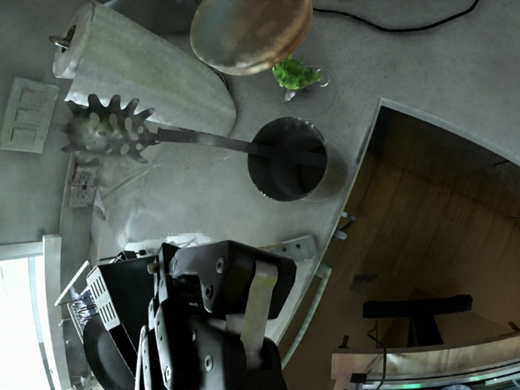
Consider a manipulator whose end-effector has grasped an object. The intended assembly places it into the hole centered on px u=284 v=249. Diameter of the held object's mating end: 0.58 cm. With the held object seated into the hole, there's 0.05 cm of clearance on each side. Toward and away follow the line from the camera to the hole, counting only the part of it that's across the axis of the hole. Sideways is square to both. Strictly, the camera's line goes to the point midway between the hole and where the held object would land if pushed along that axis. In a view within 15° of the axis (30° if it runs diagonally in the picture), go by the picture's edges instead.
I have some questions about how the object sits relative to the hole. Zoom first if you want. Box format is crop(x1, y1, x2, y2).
crop(230, 190, 330, 290)
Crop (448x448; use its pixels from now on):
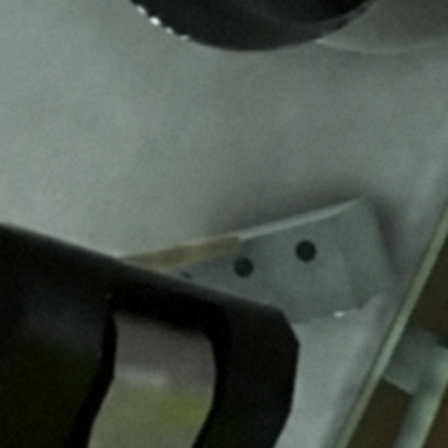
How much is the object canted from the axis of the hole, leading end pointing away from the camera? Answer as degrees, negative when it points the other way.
4.6
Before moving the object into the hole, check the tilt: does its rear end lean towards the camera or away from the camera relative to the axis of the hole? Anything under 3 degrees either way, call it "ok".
Towards
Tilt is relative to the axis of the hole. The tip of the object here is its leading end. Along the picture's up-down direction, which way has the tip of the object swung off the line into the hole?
Downward
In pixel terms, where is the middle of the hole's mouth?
(243, 267)
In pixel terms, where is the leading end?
(234, 242)
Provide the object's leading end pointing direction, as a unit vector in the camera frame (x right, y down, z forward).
[0.41, 0.10, 0.91]
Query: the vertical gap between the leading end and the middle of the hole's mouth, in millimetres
1
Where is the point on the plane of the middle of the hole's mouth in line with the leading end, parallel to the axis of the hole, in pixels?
(235, 242)
